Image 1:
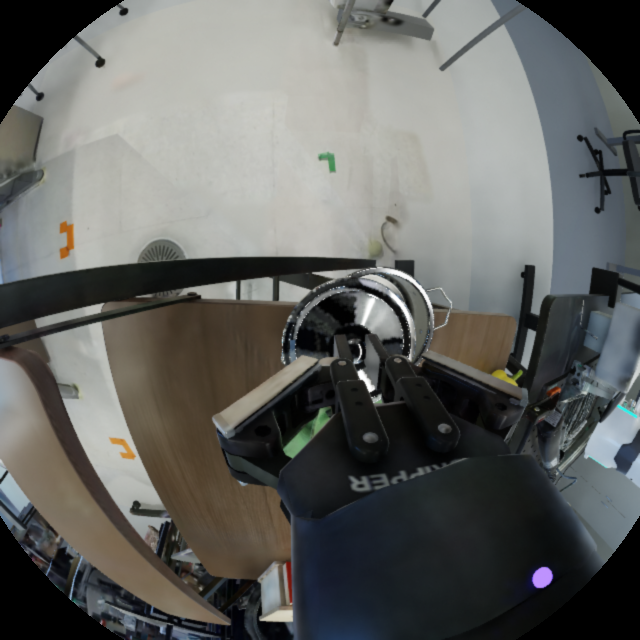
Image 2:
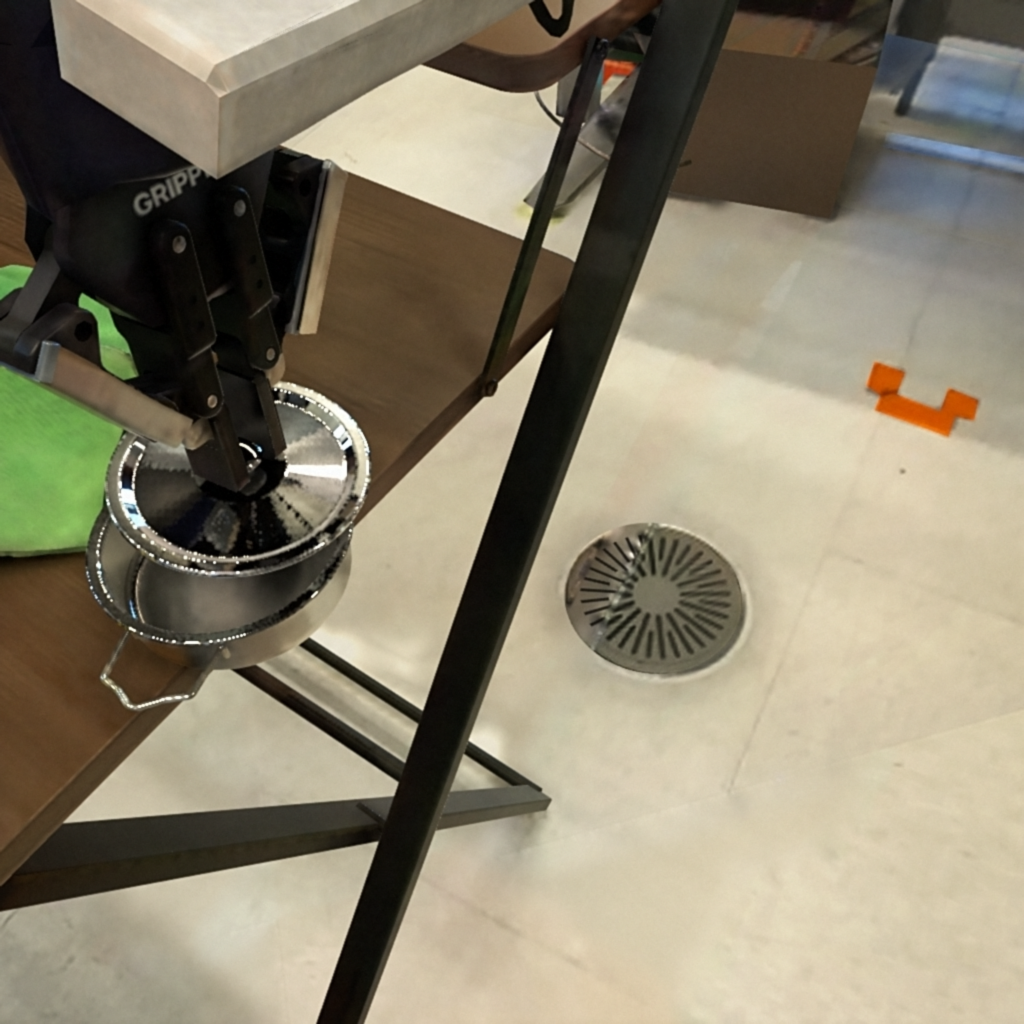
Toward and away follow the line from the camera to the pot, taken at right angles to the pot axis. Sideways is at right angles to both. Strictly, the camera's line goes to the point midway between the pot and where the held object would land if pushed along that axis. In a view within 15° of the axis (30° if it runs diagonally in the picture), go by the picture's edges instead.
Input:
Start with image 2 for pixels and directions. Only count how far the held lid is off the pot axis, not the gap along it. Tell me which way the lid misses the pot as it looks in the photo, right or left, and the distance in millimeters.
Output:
Right, 14.8 millimeters
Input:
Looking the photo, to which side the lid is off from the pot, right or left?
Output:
Right
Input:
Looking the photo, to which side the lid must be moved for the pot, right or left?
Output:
Left
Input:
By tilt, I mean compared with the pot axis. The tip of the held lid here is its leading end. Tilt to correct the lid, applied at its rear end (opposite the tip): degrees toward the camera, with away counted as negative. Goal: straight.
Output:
-3°
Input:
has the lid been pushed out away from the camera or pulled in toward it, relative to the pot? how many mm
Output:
pushed out away from the camera, 17.7 mm
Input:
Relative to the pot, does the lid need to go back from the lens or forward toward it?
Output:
Forward toward the lens, 17.7 mm.
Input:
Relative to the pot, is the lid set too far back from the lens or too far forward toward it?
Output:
Too far back from the lens, 17.7 mm.
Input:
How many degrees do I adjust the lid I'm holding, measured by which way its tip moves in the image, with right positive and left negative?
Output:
6°
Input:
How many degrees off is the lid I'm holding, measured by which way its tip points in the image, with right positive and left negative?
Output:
-6°
